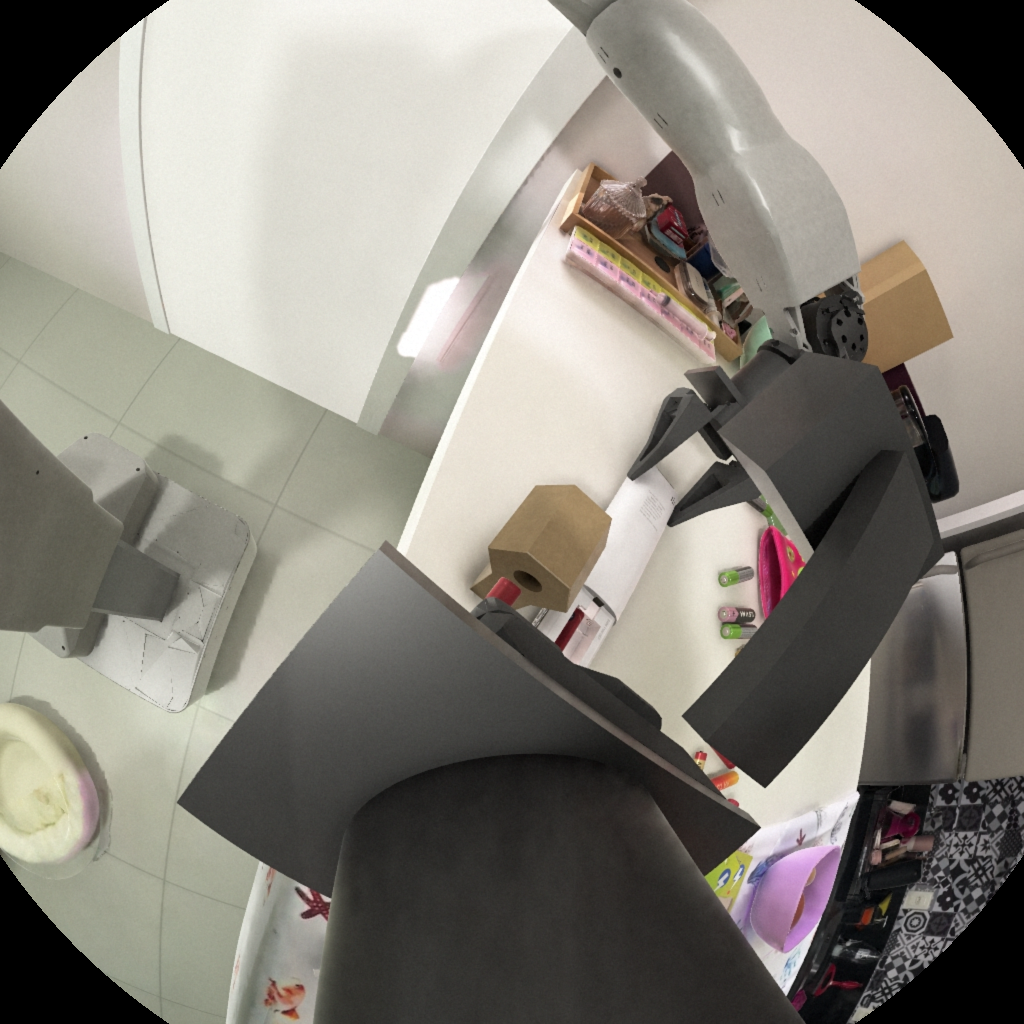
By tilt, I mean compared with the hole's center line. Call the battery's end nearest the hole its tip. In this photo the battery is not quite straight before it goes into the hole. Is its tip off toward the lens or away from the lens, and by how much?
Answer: Toward the lens, 13°
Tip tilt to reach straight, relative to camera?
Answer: 13° away from the camera.
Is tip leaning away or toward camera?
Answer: toward
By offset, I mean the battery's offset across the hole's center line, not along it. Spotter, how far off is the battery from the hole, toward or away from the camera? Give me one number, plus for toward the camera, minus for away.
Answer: +24 mm
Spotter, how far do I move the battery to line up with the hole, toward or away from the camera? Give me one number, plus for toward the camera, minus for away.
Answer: -24 mm
